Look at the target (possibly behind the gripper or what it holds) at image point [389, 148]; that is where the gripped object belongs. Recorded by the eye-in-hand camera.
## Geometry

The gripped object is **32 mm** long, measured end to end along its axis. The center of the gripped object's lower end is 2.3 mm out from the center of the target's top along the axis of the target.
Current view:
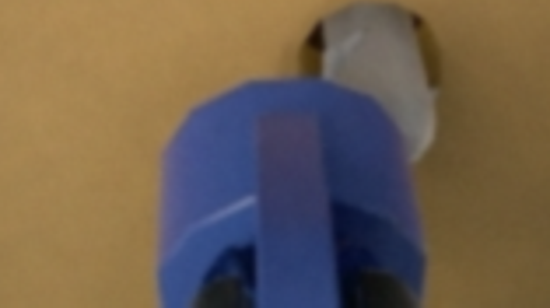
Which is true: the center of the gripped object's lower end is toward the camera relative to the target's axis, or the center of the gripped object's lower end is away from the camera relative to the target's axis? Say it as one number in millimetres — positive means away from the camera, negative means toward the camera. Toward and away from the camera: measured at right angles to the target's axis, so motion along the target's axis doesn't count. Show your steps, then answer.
Leading end at (285, 163), target at (389, 148)
Gap along the axis ≈ 2.3 mm
Pushed straight on, it lands at (284, 146)
Its miss has a component of 14.6 px toward the camera
Scale that way ≈ 9.61 px/mm
Offset = 14.6 / 9.61 = 1.5 mm
Answer: -1.5
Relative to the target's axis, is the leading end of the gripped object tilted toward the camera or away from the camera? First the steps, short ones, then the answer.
If it were straight, the gripped object would be seen about 37° from end-on
It's seen about 49° from end-on
Its rear end leans 49 - 37 = 12° away from the camera, so its leading end points toward the camera
Answer: Toward
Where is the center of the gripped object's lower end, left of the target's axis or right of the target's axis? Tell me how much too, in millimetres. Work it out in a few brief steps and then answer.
Leading end at (285, 163), target at (389, 148)
Gap along the axis ≈ 2.3 mm
Pushed straight on, it lands at (284, 146)
Its miss has a component of 103.8 px left
Scale that way ≈ 11.23 px/mm
Offset = 103.8 / 11.23 = 9.2 mm
Answer: 9.2 mm left
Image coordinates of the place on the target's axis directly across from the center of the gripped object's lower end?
(392, 164)
